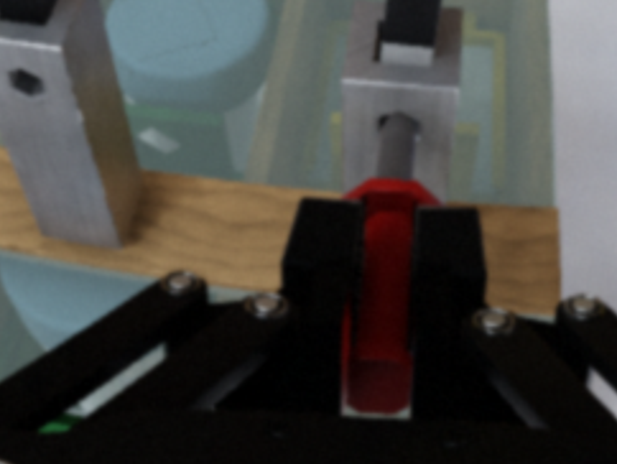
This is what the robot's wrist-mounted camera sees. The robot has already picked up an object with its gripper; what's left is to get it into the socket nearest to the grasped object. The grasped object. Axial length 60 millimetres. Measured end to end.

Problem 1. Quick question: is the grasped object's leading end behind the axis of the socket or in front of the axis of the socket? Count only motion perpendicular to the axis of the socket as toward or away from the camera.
in front
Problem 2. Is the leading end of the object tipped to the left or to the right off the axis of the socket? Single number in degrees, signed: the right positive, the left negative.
-1
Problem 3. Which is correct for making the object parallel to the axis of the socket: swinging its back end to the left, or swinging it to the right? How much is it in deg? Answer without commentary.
1° left
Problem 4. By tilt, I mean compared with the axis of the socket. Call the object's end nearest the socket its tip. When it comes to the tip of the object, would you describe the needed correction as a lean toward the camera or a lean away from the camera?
Toward
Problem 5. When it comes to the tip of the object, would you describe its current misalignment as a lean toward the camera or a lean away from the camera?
Away
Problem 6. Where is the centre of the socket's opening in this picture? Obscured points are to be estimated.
[397, 128]
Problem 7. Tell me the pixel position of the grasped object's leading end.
[398, 118]
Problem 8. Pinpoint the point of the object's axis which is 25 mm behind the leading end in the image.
[391, 211]
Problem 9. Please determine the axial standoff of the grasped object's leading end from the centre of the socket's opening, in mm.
2.8
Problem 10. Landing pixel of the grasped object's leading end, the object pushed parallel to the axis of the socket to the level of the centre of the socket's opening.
[400, 105]
